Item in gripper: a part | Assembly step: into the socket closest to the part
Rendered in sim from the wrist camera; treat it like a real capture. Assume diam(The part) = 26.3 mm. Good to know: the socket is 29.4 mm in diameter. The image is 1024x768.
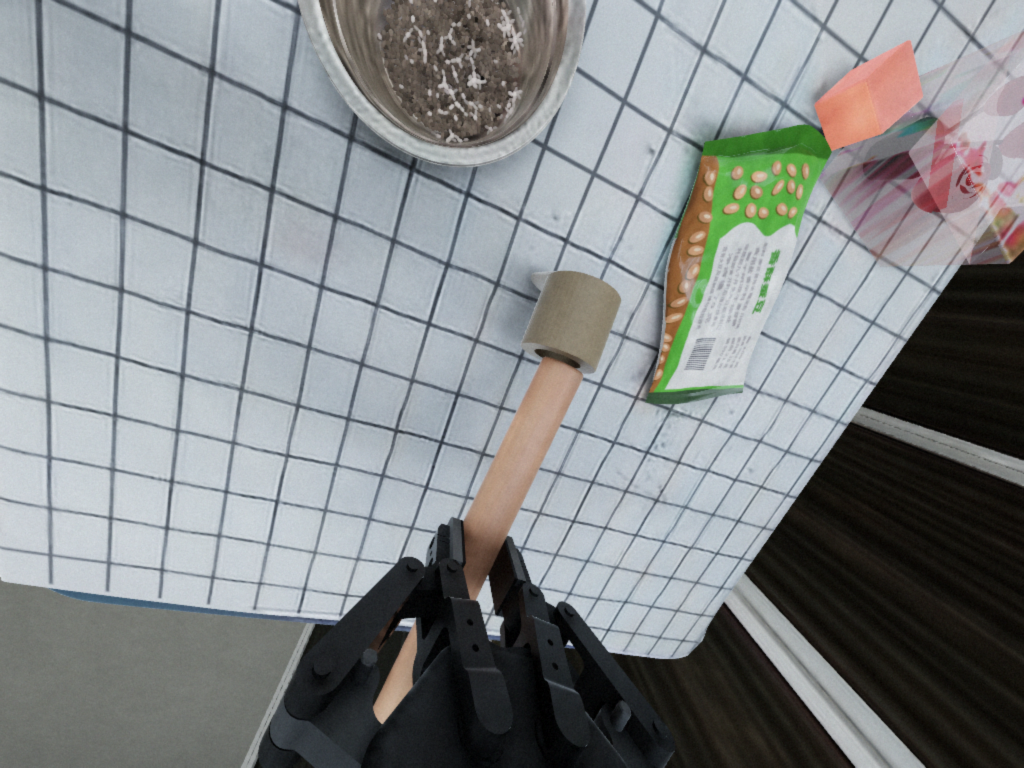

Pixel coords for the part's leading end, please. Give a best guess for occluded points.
(563, 365)
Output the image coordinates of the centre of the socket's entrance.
(557, 359)
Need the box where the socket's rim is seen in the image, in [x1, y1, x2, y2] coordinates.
[534, 349, 580, 368]
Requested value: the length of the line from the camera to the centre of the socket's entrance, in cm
19.2 cm
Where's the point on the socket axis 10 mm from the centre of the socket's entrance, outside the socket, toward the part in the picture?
(551, 374)
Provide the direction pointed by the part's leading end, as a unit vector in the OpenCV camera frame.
[0.44, -0.90, 0.01]
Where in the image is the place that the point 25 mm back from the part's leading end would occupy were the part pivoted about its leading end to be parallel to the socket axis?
(548, 405)
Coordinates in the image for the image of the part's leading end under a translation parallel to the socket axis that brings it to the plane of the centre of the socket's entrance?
(565, 360)
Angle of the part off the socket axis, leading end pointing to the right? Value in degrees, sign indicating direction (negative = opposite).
5.0
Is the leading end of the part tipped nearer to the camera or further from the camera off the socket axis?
Nearer
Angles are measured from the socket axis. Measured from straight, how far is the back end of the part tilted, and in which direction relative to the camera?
4.0°, away from the camera
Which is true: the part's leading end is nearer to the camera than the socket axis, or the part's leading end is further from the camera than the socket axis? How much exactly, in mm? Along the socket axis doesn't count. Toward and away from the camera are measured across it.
Can't tell exactly from this view: somewhere between 8.0 mm nearer and 5.0 mm further. I'd look again from closer, or from another side.
